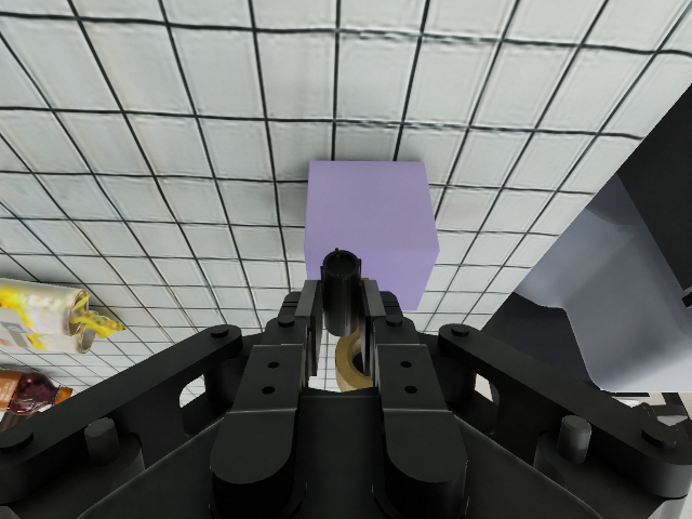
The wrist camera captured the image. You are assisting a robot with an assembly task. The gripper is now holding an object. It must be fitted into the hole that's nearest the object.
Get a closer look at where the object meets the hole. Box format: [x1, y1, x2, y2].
[240, 230, 430, 420]
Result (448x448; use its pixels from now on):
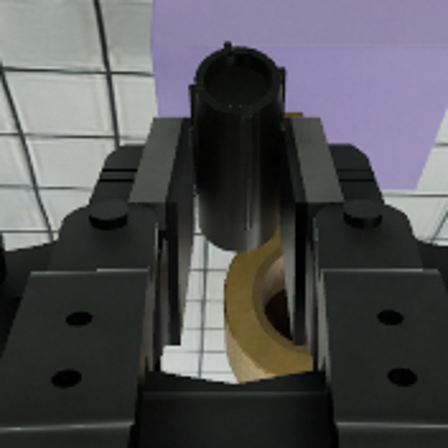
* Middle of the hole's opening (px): (311, 295)
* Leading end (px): (238, 215)
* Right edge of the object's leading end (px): (280, 219)
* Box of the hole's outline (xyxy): [261, 247, 361, 345]
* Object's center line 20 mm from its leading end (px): (238, 157)
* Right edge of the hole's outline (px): (361, 300)
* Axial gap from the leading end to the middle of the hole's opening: 0.025 m
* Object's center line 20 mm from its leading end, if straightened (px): (238, 165)
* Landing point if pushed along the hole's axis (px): (238, 266)

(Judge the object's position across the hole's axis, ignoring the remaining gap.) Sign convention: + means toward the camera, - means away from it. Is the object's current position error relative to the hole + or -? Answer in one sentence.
The error is -.

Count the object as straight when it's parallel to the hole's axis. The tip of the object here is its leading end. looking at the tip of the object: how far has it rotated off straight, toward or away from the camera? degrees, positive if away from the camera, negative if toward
-4.9°

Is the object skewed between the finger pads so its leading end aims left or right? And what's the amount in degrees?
0.0 deg
